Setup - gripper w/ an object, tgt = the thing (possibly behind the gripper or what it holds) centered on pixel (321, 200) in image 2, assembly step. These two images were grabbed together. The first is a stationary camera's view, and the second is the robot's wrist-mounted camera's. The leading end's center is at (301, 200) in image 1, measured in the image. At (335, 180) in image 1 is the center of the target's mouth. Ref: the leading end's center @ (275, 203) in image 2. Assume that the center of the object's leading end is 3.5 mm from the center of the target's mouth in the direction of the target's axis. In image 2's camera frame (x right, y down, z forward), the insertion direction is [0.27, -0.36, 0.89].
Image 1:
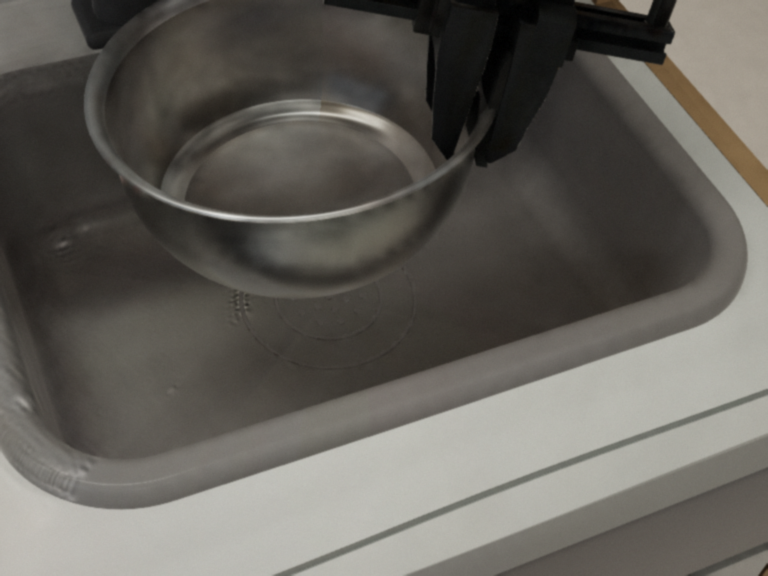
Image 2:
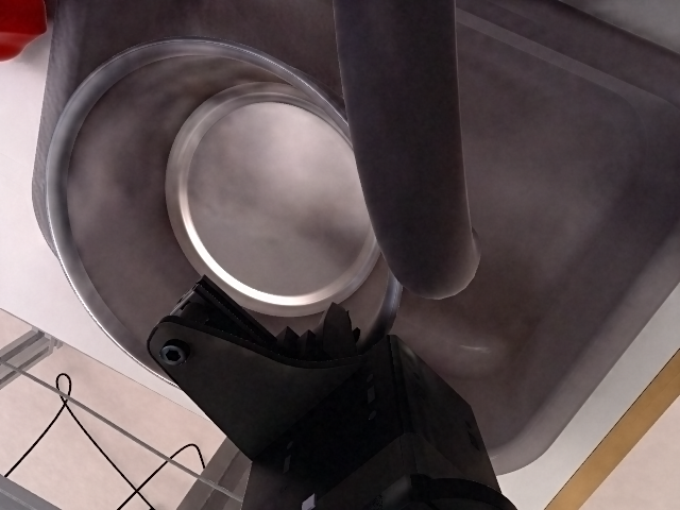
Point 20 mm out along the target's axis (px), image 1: (337, 136)
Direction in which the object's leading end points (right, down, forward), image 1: [-0.01, 0.65, 0.76]
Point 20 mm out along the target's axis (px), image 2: (303, 216)
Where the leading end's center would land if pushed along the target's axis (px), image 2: (279, 201)
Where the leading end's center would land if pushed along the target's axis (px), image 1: (301, 208)

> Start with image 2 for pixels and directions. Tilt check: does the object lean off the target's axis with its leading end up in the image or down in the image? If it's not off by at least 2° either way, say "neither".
Down

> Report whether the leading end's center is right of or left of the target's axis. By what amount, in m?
Left, 0.0168 m

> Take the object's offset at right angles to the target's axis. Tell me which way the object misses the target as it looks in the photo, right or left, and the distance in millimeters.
Left, 16.8 millimeters

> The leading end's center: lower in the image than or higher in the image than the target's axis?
Lower

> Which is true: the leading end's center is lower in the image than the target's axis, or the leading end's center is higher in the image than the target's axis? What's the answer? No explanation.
Lower

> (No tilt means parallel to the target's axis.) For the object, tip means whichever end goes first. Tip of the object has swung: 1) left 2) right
2

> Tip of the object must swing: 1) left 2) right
1
